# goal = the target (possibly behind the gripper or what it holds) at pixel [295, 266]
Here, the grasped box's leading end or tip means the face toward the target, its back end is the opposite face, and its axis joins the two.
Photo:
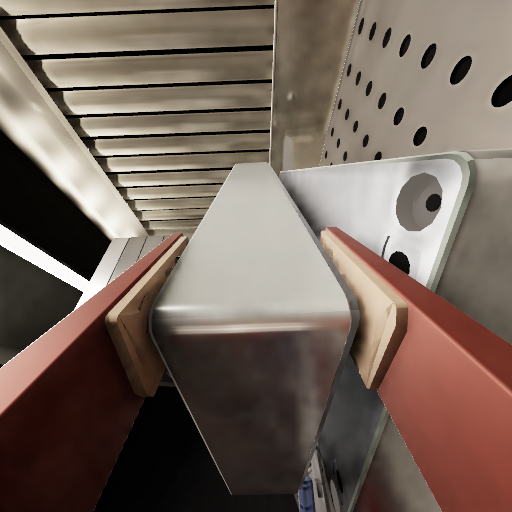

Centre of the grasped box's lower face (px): (279, 269)
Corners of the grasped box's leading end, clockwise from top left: (268, 162), (364, 310), (300, 490), (269, 264)
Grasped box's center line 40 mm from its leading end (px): (237, 271)
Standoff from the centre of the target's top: 13.3 mm
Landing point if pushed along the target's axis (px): (293, 268)
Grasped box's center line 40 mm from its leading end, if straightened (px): (237, 270)
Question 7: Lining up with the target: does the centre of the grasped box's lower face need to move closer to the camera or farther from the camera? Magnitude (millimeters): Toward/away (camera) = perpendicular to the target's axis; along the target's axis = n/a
Can't tell exactly from this view: probably between 15.0 mm closer and 4.0 mm farther. I'd look again from closer, or from another side.
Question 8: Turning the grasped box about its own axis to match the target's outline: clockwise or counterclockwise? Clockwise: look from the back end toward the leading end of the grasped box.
Counterclockwise
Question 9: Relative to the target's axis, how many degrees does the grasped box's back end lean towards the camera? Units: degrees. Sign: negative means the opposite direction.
0
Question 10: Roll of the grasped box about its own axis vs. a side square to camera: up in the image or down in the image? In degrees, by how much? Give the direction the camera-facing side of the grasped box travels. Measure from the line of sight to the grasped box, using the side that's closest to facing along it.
Down, 36°
